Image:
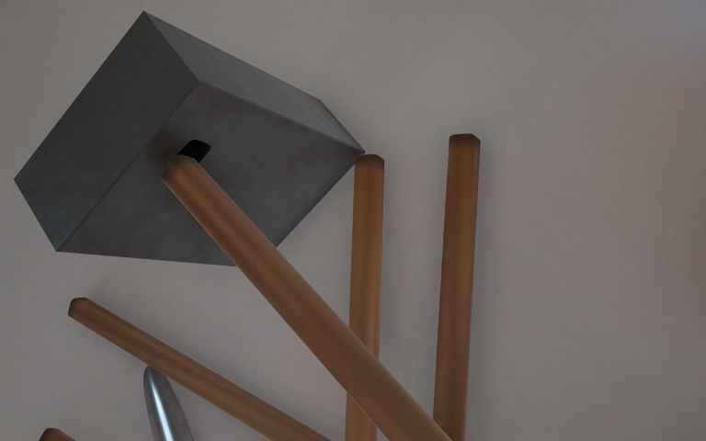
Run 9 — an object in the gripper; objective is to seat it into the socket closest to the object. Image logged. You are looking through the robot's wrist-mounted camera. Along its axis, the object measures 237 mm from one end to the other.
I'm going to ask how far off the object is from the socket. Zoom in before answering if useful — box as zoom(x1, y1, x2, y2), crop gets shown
zoom(100, 90, 260, 250)
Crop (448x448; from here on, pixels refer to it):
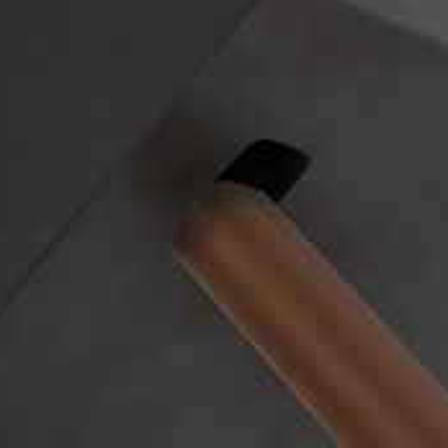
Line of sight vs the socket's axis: 55.5 degrees
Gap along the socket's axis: 2.2 mm
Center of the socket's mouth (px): (256, 181)
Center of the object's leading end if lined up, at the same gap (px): (270, 200)

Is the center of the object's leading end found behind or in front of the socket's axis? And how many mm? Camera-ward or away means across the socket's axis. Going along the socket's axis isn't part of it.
2.7 mm in front

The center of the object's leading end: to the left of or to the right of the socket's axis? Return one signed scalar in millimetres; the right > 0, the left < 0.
-4.4
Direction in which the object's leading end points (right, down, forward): [-0.65, -0.66, 0.38]
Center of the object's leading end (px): (213, 216)
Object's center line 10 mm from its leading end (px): (285, 296)

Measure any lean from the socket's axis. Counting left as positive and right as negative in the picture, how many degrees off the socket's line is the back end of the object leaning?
-5.0°

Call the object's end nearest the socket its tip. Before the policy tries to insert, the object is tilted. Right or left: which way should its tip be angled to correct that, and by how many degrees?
Right, 5.0 degrees
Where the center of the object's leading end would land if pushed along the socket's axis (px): (199, 197)
